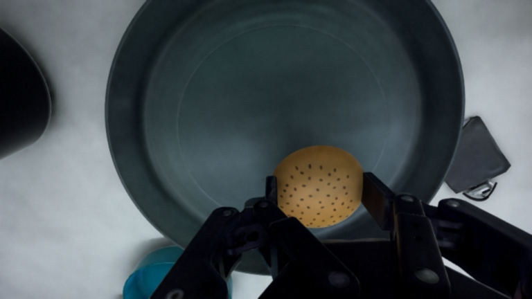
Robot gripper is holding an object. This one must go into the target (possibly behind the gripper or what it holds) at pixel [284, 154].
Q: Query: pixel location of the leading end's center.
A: (316, 184)

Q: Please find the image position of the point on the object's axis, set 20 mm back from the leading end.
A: (322, 201)

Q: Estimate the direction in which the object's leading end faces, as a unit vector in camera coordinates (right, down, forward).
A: [-0.03, -0.45, 0.89]

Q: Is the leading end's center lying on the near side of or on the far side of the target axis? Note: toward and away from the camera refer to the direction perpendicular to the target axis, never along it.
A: Far side

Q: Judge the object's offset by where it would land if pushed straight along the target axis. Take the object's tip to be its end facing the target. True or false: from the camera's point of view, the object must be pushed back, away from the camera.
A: False

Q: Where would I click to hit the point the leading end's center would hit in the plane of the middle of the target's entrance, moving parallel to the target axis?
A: (314, 180)

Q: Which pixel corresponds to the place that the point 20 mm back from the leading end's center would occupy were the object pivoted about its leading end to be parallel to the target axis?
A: (322, 200)

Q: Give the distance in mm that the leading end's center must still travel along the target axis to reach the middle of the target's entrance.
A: 5.4 mm
